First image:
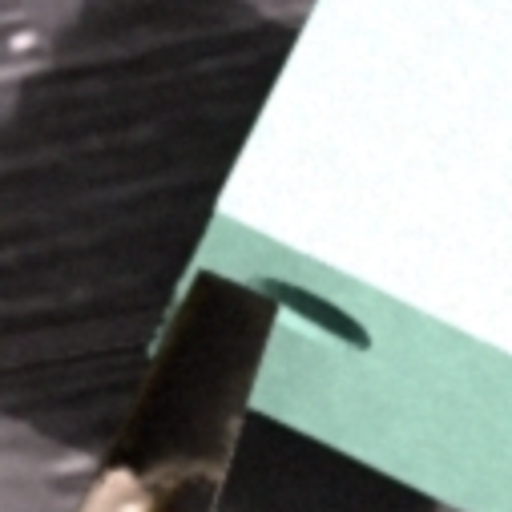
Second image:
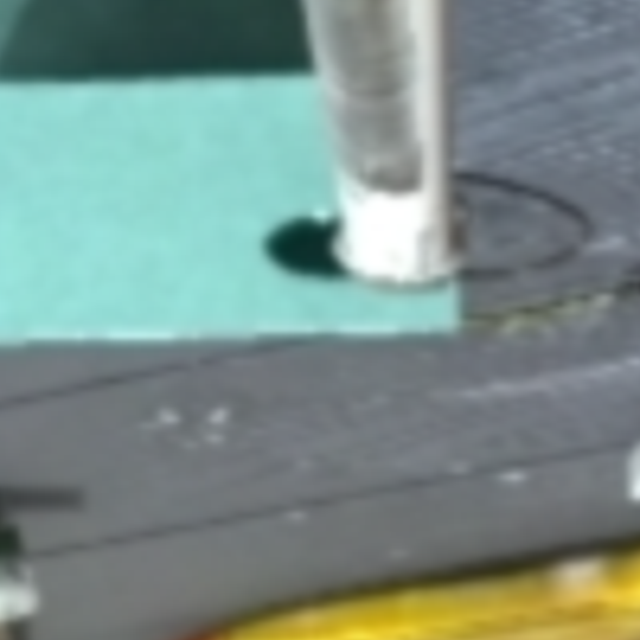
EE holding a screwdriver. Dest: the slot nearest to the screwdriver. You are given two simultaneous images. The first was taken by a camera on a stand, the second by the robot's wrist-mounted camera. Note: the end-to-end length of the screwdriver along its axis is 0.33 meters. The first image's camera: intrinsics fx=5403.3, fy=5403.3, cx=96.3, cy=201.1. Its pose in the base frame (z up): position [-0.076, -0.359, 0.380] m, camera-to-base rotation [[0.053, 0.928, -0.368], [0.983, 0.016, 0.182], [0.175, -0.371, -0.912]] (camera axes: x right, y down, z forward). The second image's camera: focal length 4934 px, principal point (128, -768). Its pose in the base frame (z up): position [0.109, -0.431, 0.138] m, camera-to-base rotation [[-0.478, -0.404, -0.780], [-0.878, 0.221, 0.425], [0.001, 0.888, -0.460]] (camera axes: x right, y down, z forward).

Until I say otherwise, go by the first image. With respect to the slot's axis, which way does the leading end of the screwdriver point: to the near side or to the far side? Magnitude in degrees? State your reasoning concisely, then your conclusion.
If it were straight, the screwdriver would be seen about 51° from end-on
It's seen about 57° from end-on
Its back end leans 57 - 51 = 6° to the far side, so its leading end points to the near side
Final answer: near side, 6°
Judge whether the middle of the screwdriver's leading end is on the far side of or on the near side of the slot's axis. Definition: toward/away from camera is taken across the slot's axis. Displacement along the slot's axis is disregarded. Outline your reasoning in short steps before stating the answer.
Leading end at (239, 286), slot at (307, 314)
Gap along the axis ≈ 3.0 mm
Pushed straight in, it lands at (253, 256)
Its miss has a component of 28.1 px to the near side
Scale that way ≈ 9.17 px/mm
Offset = 28.1 / 9.17 = 3.1 mm
Final answer: near side
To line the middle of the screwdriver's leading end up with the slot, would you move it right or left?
right
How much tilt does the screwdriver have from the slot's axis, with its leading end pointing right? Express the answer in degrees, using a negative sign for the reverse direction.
-3
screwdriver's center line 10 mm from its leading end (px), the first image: (191, 401)
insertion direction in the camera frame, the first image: [0.36, -0.69, 0.63]
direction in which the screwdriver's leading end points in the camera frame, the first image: [0.33, -0.77, 0.55]
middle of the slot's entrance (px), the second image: (331, 246)
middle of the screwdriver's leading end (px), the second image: (405, 287)
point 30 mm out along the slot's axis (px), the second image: (347, 240)
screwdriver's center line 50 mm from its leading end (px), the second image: (396, 197)
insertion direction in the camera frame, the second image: [0.01, 0.21, 0.98]
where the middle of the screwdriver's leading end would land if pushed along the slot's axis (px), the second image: (403, 287)
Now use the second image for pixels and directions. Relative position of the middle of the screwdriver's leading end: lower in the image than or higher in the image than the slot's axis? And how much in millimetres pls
lower, 2.9 mm
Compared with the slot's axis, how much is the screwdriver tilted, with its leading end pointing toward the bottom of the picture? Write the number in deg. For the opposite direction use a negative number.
6
